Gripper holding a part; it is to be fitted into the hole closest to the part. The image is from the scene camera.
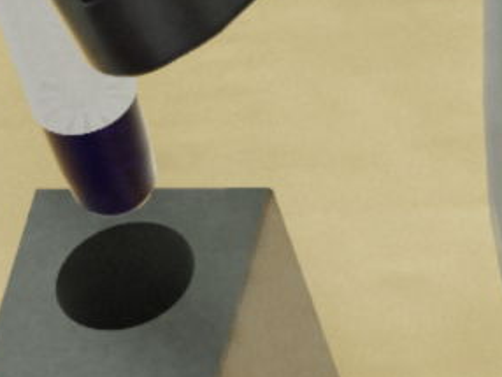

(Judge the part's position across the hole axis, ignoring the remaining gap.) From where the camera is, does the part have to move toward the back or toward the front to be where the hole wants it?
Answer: back
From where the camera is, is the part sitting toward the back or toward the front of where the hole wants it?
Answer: front
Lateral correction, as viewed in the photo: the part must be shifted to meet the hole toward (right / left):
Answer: Left
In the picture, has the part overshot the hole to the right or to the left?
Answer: It has overshot to the right.
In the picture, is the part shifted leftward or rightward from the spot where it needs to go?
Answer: It's shifted rightward.
